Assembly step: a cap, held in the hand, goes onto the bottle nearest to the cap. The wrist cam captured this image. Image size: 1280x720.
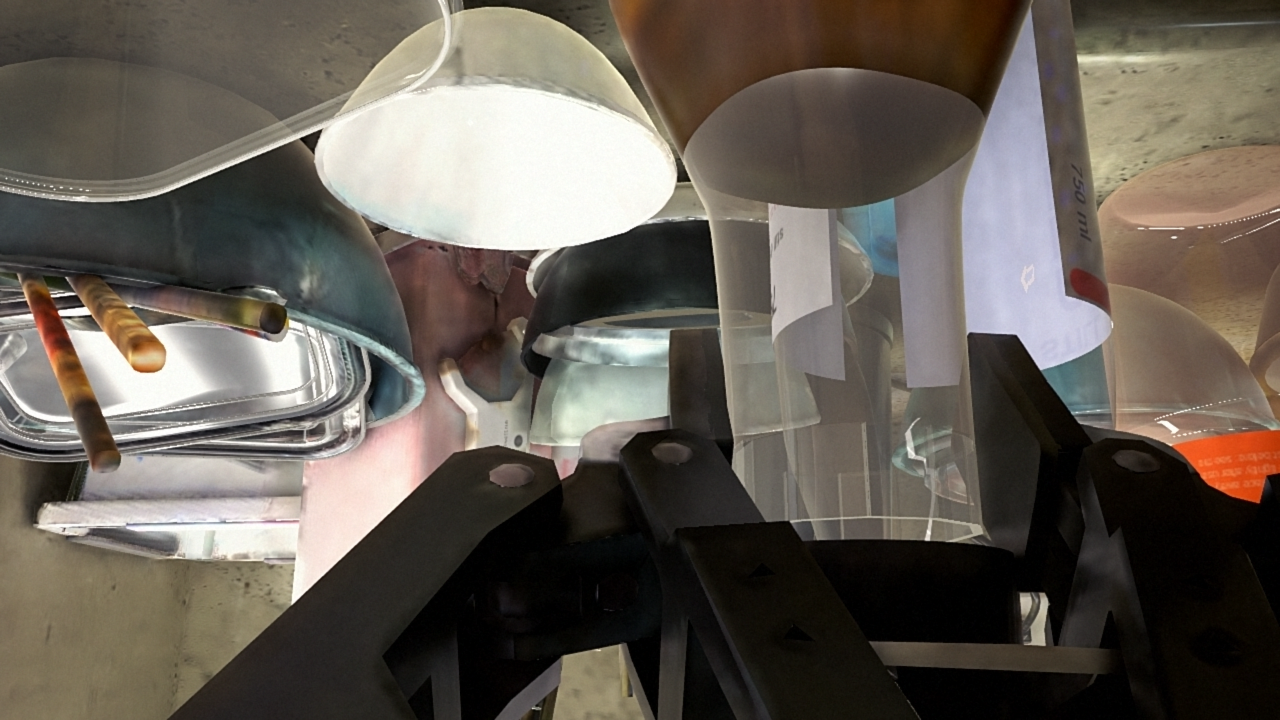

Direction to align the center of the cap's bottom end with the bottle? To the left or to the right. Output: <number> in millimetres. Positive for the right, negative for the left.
-0.5
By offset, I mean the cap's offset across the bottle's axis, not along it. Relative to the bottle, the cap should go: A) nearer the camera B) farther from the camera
B
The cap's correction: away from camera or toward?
Away from the camera.
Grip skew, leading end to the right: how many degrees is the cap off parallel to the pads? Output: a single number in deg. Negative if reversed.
0
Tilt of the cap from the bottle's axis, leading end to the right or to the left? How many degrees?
1° right
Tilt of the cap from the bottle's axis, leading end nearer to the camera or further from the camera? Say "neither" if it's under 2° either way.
neither
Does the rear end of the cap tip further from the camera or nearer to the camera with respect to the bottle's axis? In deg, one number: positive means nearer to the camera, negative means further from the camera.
-1
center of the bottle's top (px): (854, 534)
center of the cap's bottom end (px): (858, 556)
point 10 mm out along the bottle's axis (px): (858, 607)
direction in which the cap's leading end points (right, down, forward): [0.02, -0.96, 0.27]
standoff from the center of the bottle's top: 3.6 mm
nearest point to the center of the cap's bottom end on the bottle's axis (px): (855, 560)
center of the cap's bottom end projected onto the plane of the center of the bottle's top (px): (857, 530)
